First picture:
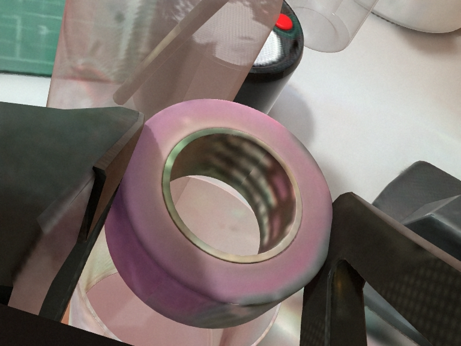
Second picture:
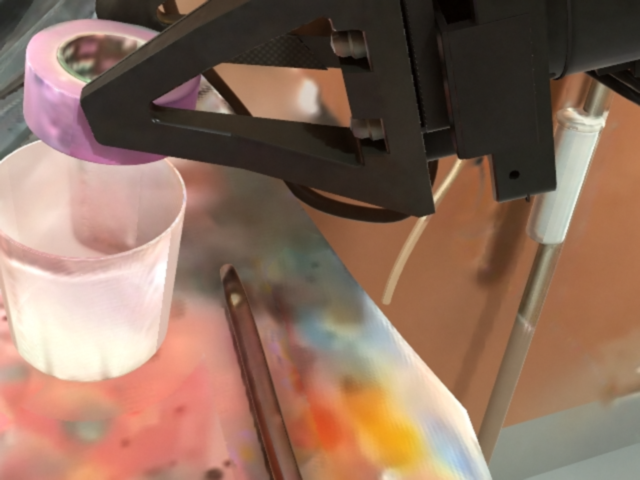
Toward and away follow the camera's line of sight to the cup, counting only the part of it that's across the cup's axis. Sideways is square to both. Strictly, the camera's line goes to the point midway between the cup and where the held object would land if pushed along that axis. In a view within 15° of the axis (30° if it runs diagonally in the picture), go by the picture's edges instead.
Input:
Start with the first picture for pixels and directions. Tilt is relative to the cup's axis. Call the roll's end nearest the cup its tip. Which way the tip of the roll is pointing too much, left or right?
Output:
It points too much to the left.

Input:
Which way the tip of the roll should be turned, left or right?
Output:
It should be turned to the right.

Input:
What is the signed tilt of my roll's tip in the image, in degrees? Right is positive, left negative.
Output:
-4.3°

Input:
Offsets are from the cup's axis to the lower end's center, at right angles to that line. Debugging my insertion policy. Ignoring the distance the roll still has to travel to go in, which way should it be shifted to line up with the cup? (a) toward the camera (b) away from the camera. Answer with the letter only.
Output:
b

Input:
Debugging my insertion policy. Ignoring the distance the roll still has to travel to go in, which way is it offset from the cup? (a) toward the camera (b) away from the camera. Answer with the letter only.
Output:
a

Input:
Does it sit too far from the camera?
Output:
No.

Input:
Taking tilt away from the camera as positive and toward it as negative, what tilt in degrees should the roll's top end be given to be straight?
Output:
+4.6°

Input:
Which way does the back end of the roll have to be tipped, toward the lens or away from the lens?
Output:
Away from the lens

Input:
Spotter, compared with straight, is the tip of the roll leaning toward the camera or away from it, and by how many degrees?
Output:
Away from the camera, 4.6°
